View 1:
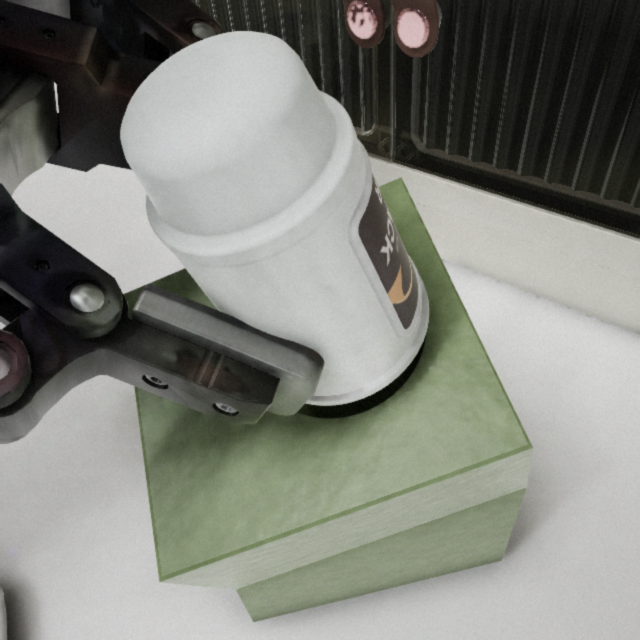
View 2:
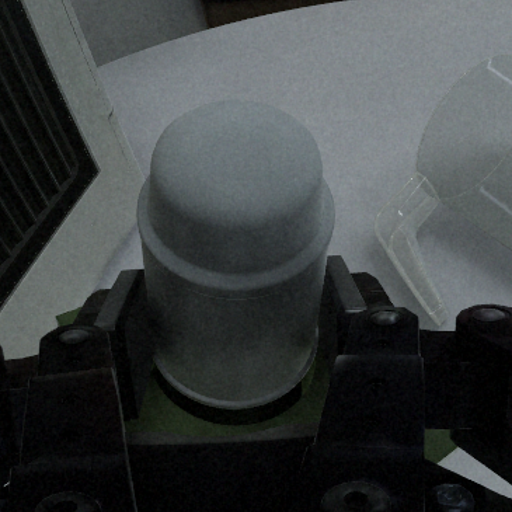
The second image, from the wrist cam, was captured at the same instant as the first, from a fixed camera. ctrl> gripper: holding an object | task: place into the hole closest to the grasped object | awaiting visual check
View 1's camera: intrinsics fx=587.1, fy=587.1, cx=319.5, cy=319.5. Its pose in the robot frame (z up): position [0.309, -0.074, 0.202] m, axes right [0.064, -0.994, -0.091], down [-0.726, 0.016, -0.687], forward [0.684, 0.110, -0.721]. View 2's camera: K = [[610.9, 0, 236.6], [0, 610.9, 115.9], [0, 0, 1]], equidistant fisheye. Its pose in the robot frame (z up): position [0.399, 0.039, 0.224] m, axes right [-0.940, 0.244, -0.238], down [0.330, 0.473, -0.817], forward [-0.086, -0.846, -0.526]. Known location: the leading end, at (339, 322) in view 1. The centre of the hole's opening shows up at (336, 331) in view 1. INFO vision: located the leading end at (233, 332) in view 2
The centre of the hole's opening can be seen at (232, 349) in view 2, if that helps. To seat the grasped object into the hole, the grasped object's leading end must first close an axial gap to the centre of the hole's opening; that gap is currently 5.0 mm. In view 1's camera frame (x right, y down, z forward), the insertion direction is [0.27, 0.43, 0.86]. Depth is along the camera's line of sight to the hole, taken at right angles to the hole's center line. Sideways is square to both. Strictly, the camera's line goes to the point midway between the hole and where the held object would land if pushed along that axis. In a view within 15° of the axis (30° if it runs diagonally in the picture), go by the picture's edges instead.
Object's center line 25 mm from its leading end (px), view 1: (301, 262)
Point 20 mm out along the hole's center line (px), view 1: (313, 293)
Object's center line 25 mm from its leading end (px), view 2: (235, 284)
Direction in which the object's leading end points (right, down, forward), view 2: [-0.03, 0.73, 0.69]
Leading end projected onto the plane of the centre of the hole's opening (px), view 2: (231, 342)
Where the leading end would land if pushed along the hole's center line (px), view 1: (344, 331)

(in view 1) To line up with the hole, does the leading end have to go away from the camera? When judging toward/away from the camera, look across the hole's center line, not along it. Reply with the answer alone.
Yes

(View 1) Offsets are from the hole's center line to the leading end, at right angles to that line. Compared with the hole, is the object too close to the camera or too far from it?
Too close

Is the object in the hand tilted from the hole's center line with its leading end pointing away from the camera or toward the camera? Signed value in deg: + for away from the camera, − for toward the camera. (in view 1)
-6

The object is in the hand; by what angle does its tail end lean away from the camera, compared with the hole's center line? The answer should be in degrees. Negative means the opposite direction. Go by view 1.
6

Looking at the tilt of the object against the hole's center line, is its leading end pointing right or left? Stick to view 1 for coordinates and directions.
Right

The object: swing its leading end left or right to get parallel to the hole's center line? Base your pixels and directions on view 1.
Left
